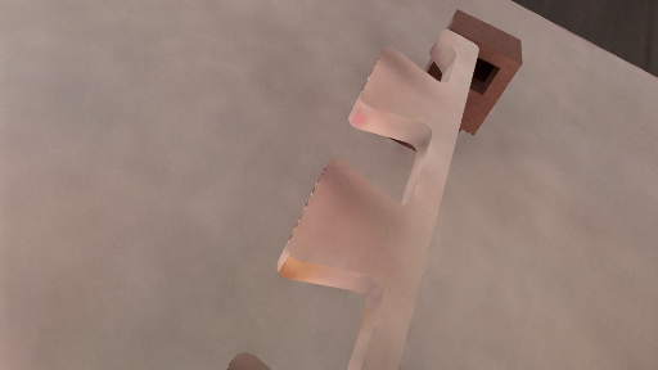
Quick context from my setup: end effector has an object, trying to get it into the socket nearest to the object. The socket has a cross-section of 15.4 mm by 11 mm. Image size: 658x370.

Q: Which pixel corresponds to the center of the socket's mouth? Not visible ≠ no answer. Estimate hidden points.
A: (471,72)

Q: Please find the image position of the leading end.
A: (455,46)

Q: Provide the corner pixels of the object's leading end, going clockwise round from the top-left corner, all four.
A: (444,27), (479,45), (464,65), (431,47)

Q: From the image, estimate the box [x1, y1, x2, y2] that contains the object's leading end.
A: [431, 27, 479, 65]

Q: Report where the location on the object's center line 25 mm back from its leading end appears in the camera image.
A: (440,93)

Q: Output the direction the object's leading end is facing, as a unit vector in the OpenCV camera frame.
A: [0.33, -0.71, 0.62]

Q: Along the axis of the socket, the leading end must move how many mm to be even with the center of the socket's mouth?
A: 9.1 mm

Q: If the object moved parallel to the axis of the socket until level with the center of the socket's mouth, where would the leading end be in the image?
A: (457,38)

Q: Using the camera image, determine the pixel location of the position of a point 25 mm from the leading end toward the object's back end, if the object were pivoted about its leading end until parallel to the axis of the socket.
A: (447,73)

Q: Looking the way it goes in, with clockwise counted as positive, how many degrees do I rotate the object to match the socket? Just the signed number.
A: -3.3

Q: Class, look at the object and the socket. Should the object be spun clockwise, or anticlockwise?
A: anticlockwise

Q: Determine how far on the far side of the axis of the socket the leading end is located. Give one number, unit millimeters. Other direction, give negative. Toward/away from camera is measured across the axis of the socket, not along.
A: -10.4

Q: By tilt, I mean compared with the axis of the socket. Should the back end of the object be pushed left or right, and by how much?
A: Right, 1.7°

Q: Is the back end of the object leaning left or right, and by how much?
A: Left, 1.7°

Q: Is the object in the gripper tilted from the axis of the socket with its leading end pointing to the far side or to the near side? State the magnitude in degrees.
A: 14.6° to the near side

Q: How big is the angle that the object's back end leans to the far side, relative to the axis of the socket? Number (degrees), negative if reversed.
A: 14.6

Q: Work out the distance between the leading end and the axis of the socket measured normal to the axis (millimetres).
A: 12.6
